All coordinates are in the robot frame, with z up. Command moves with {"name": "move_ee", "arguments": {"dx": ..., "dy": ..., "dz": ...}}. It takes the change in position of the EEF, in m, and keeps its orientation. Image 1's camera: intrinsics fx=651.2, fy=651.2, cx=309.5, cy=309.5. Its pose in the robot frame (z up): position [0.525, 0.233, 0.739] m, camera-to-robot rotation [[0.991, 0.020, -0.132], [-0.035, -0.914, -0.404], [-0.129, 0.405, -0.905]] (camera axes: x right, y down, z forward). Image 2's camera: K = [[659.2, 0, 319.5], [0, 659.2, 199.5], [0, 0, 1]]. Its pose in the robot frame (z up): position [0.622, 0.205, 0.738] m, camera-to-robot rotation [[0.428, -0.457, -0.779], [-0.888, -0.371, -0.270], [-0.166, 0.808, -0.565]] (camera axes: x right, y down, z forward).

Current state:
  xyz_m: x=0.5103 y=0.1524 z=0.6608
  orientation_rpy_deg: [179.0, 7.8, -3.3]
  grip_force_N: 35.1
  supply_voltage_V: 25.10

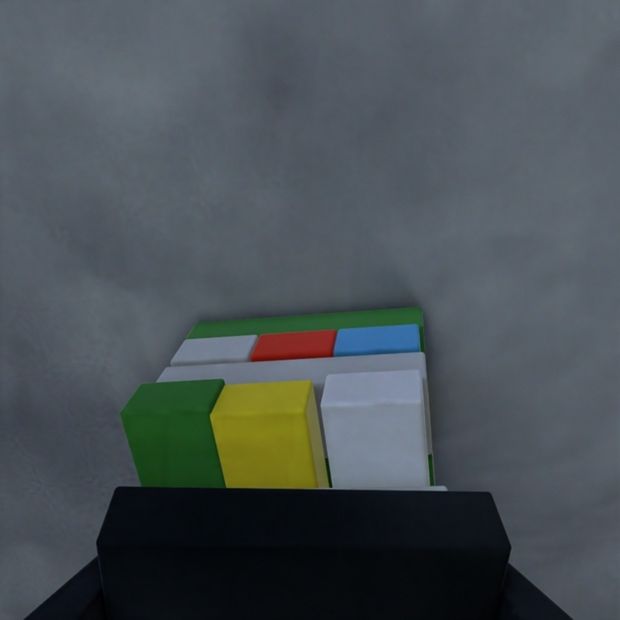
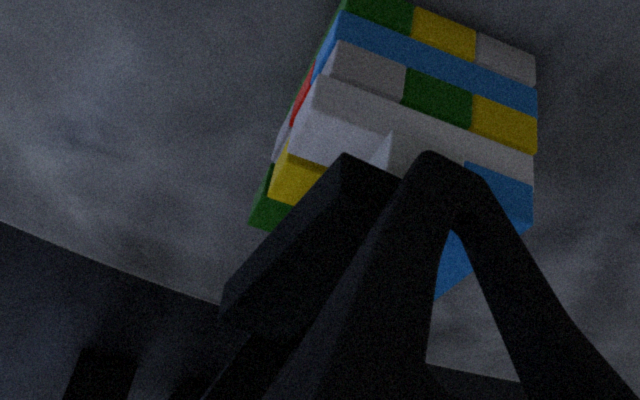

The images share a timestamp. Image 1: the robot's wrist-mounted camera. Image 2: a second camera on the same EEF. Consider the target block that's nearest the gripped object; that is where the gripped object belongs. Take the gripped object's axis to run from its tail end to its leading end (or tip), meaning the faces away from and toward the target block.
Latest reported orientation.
[179.0, 7.8, -3.3]
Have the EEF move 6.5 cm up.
{"name": "move_ee", "arguments": {"dx": 0.0000, "dy": 0.0000, "dz": 0.0650}}
